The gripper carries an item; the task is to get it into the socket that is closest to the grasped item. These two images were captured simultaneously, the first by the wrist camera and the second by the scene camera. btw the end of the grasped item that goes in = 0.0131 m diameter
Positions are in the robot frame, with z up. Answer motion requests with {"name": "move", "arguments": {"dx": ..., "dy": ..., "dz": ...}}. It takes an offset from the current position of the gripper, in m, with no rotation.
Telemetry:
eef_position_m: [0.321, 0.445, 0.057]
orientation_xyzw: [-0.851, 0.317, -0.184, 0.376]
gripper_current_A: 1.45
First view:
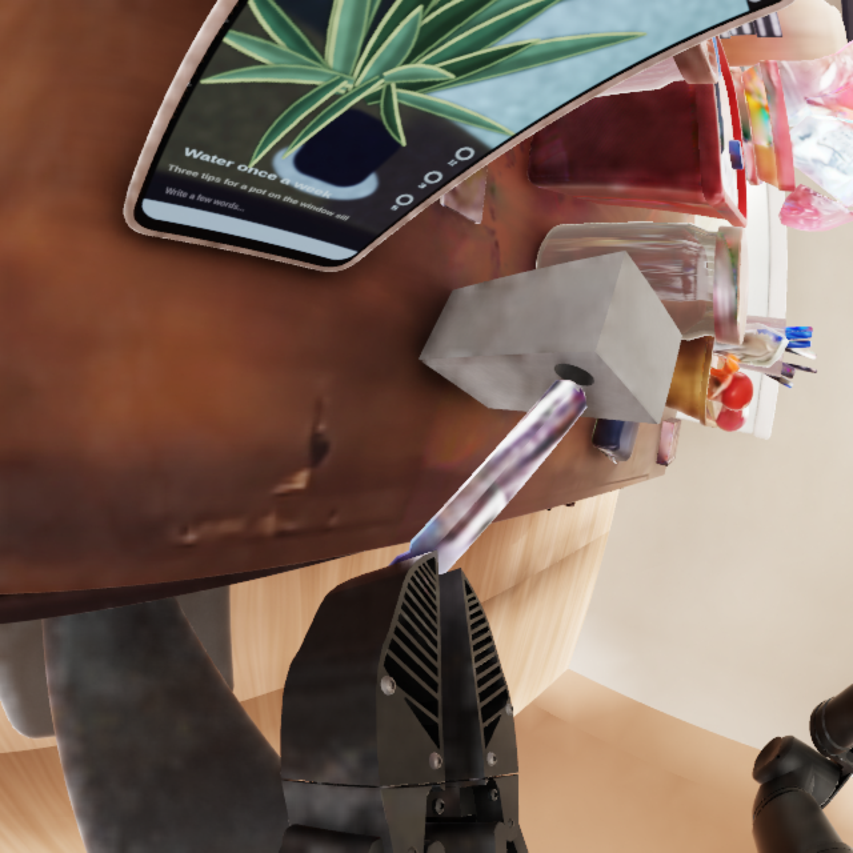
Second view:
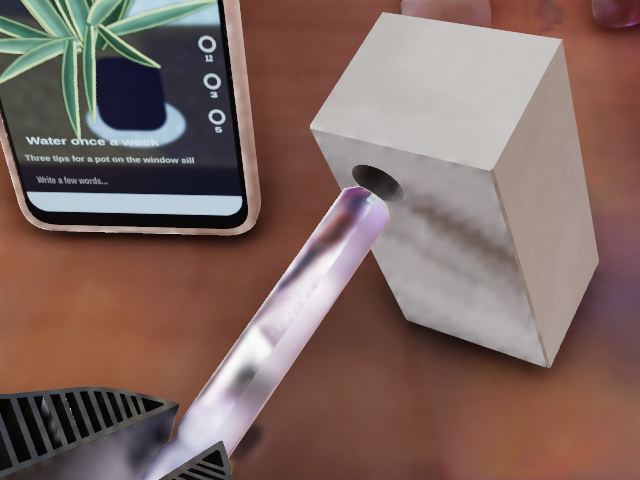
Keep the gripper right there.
{"name": "move", "arguments": {"dx": 0.000, "dy": 0.000, "dz": 0.000}}
